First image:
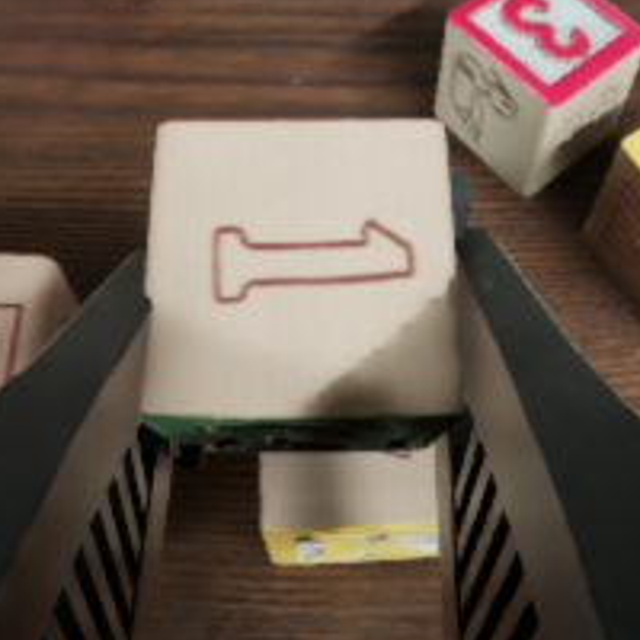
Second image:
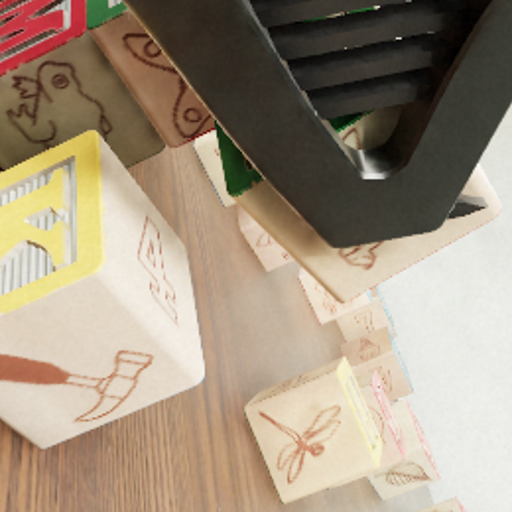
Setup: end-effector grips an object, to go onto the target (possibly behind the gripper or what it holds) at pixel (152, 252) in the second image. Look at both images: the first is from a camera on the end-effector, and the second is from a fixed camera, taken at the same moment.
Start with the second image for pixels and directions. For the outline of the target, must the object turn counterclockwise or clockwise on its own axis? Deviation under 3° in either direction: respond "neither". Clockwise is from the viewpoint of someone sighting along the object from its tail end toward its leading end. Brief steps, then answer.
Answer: Across its leading end, its midline runs from (215, 136) to (319, 244)
Matched to the target, that would run from (215, 138) to (319, 242)
So it's rolled about 2° clockwise
Answer: neither

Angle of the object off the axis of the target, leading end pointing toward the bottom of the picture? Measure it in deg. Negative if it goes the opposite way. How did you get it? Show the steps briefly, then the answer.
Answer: Leading end at (270, 193)
20 mm back along its center line: (377, 126)
If it were straight, that would be at (386, 141)
The difference has a component of 17.0 px toward the top of the picture
At about 6.48 px/mm, that's 17.0 / 6.48 = 2.6 mm
Its tail end leans asin(2.6 / 20) = 7° that way, so its leading end points toward the bottom of the picture
Answer: +7

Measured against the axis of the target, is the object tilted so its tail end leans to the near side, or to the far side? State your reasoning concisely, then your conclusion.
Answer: If it were straight, the object would be seen about 82° from end-on
It's seen about 75° from end-on
Its tail end leans 82 - 75 = 7° to the near side, so its leading end points to the far side
Answer: near side

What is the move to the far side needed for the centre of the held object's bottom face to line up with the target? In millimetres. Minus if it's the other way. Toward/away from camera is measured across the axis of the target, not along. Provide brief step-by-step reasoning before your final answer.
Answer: The second image: leading end at (270, 193), target at (152, 252)
The first image: leading end at (303, 334), target at (367, 426)
Let g be the gap along the axis, d the offset away from the second image's camera, and s the offset downward in the second image
s ≈ -0.8 mm
In the second image it looks 20.9 mm out along the axis: 0.96 g + 0.29 d = 20.9
In the first image it looks -9.3 mm across the axis (right is positive): -0.85 d + 0.52 s = -9.3
Solving: g = 18.6 mm, d = 10.5 mm
Answer: -10.5
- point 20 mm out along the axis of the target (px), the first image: (374, 375)
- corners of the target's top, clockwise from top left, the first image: (259, 334), (460, 323), (484, 519), (261, 533)
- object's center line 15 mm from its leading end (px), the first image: (302, 302)
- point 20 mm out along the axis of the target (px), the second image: (271, 198)
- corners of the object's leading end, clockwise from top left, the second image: (205, 82), (303, 189), (338, 308), (226, 199)
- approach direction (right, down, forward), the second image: [-0.90, 0.40, 0.16]
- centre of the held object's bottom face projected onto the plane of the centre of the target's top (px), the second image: (167, 240)
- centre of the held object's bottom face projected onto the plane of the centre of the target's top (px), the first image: (306, 386)

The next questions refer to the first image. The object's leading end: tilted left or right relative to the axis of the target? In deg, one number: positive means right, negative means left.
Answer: -1
